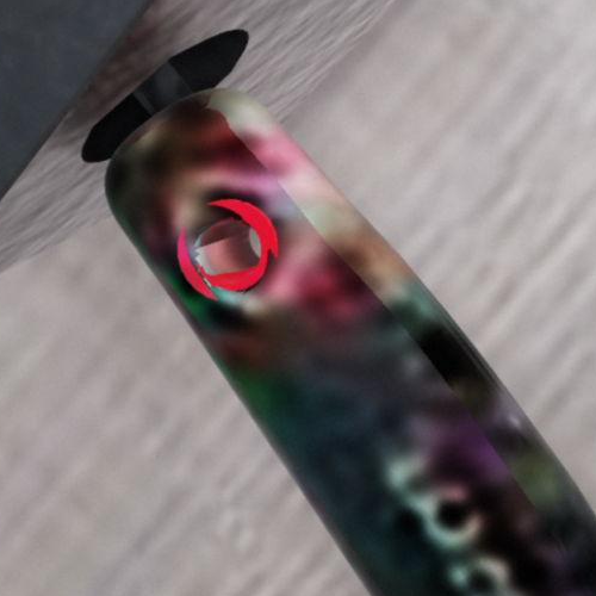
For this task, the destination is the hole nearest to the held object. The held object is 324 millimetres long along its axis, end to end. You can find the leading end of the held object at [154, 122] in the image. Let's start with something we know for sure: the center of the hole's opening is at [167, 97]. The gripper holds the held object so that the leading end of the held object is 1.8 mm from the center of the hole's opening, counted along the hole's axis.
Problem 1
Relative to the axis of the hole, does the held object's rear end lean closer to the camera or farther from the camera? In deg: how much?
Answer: 3° farther
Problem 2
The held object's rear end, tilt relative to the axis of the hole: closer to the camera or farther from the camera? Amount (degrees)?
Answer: 3° farther
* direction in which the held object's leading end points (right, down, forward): [-0.64, -0.77, 0.02]
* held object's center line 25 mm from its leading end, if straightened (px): [269, 259]
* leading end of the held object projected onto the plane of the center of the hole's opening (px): [146, 113]
